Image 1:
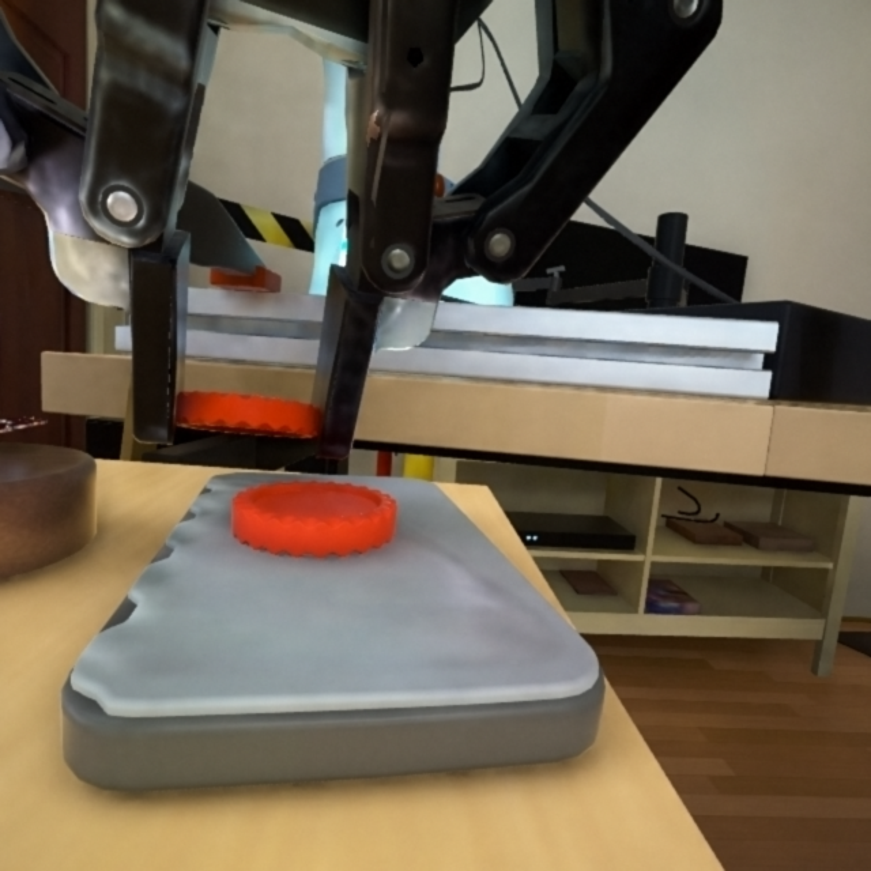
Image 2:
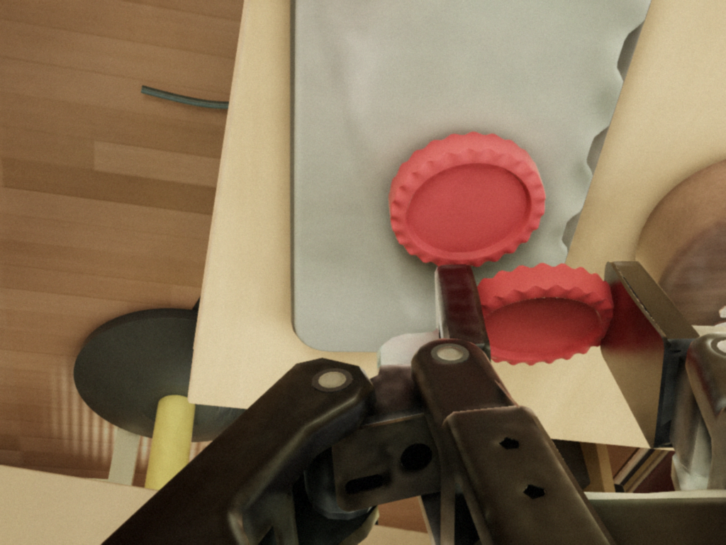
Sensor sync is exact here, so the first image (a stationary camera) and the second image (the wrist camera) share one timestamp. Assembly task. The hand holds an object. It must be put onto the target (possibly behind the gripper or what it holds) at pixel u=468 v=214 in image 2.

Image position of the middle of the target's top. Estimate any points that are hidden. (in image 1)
(317,498)
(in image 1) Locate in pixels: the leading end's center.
(248,431)
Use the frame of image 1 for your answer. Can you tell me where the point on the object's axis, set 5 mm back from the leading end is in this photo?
(250,408)
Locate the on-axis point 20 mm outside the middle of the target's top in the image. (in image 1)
(323,398)
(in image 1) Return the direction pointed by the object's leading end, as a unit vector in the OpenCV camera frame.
[-0.07, 1.00, -0.07]
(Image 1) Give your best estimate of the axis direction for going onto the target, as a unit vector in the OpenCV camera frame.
[-0.08, 0.99, 0.13]
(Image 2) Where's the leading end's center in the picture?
(534,304)
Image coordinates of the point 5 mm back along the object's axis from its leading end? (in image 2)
(537,325)
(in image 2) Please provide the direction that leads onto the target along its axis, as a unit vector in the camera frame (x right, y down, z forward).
[-0.05, -0.71, 0.71]
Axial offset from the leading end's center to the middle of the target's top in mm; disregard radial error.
10.5 mm
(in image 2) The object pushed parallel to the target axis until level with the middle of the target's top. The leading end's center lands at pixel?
(524,269)
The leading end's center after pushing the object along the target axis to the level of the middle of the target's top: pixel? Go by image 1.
(246,478)
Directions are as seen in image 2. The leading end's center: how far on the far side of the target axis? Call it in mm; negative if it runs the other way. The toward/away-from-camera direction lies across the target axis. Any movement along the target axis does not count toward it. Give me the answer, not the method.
20.0
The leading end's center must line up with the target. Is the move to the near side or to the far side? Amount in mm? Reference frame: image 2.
20.0 mm to the near side
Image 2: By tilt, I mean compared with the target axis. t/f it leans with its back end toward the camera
false
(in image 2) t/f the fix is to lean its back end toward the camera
true
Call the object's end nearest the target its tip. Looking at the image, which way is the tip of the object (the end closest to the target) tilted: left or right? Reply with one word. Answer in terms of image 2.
right
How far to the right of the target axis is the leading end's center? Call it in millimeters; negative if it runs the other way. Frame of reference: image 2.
8.7
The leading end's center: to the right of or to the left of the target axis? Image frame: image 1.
Left
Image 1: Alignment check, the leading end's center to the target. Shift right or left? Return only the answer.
Right
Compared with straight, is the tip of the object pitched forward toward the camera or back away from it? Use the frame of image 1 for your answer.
The tip is pitched forward toward the camera.
